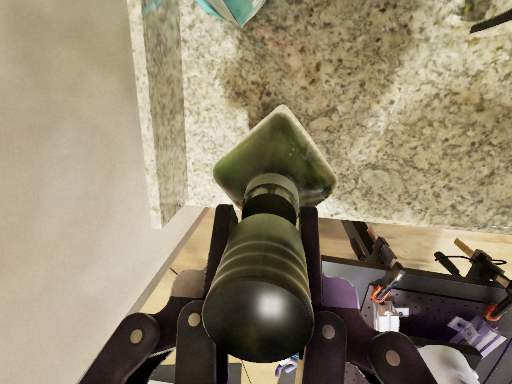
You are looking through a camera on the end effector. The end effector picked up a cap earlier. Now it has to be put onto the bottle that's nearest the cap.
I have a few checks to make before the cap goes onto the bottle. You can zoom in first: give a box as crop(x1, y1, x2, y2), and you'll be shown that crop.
crop(160, 150, 380, 370)
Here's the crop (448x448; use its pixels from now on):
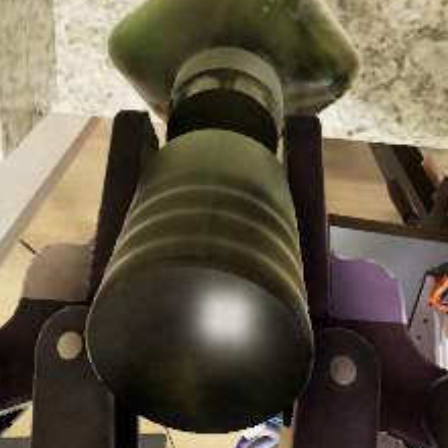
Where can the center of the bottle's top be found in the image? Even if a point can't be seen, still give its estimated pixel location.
(221, 140)
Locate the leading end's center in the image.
(215, 198)
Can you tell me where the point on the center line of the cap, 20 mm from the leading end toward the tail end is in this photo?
(207, 265)
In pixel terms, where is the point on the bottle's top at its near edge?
(228, 87)
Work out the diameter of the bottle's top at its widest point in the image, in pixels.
114 px
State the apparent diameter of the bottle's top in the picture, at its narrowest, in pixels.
102 px
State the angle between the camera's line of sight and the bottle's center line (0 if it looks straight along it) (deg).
27°
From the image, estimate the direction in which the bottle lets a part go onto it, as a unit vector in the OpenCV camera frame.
[0.11, -0.35, 0.93]
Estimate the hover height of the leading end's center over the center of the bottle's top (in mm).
22.2 mm
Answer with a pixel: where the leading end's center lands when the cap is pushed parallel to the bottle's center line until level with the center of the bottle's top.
(221, 147)
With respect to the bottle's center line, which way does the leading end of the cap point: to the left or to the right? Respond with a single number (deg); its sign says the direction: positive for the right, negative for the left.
0
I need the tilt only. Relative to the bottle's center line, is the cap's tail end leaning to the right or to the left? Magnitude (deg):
0°
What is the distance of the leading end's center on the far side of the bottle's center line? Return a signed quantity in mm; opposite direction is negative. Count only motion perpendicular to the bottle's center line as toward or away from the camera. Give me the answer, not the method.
1.8
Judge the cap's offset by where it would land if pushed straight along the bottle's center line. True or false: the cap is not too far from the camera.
False
